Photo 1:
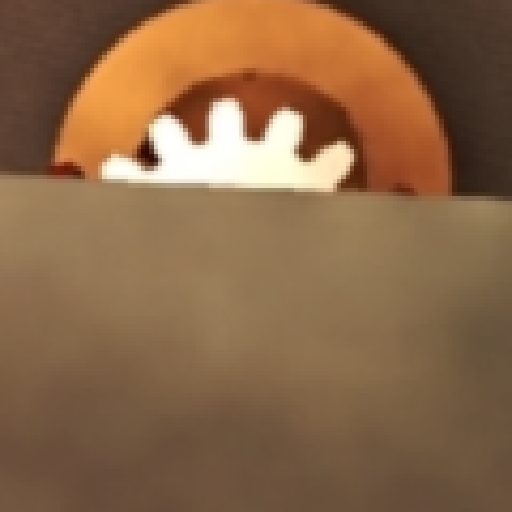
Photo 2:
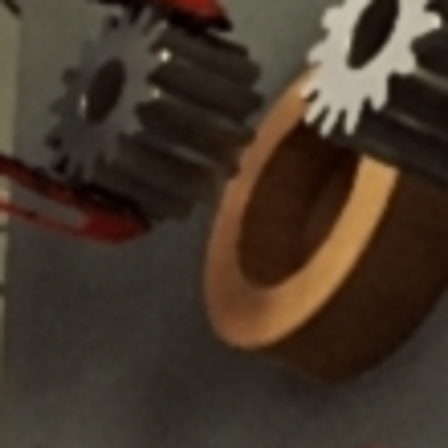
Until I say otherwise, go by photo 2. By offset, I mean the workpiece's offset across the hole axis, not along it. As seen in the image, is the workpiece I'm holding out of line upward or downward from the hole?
upward

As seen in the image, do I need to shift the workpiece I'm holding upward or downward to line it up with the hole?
downward

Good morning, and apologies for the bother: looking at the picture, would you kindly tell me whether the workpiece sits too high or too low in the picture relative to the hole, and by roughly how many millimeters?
Too high, by 3.3 mm

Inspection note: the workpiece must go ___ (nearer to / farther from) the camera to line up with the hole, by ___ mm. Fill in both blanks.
Nearer to, 3.4 mm

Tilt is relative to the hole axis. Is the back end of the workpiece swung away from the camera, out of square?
No

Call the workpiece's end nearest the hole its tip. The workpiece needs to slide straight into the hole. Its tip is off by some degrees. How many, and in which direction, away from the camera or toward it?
9 degrees, away from the camera.

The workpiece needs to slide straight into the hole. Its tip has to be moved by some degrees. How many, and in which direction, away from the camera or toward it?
9 degrees, toward the camera.
